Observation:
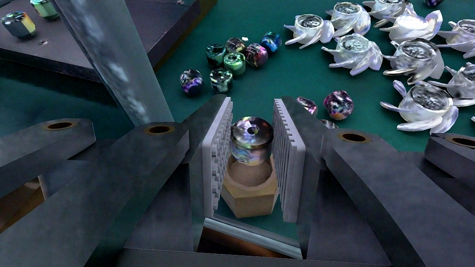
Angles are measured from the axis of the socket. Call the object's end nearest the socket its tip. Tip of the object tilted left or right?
Left

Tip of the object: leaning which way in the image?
Left

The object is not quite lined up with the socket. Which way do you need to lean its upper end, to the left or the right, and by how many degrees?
To the left, 4°

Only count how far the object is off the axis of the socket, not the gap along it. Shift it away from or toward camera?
Away

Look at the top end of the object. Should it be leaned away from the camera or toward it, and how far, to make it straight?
Toward the camera, 6 degrees

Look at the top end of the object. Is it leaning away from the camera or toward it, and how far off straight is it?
Away from the camera, 6 degrees

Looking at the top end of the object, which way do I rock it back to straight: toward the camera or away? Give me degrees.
Toward the camera, 6°
